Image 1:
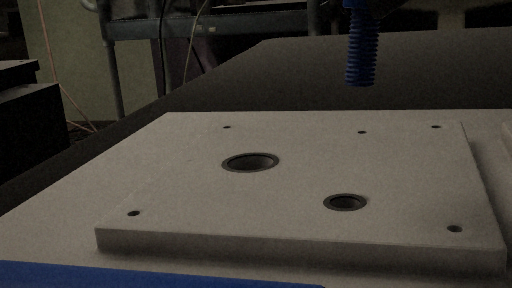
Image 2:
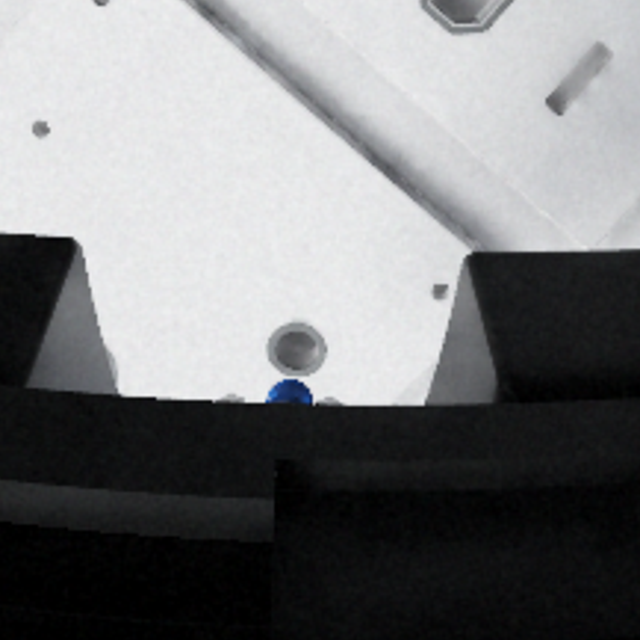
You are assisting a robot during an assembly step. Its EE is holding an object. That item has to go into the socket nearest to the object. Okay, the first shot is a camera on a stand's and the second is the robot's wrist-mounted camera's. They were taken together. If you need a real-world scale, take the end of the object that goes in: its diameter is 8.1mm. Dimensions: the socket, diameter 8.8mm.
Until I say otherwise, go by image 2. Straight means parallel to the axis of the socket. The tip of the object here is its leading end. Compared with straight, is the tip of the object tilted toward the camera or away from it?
The tip is tilted 8° away from the camera.

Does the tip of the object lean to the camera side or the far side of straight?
It leans to the far side, by 8°.

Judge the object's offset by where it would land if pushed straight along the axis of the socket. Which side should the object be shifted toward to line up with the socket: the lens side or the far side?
the far side

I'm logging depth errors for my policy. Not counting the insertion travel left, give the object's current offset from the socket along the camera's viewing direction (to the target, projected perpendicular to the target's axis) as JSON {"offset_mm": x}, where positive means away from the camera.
{"offset_mm": -5.1}
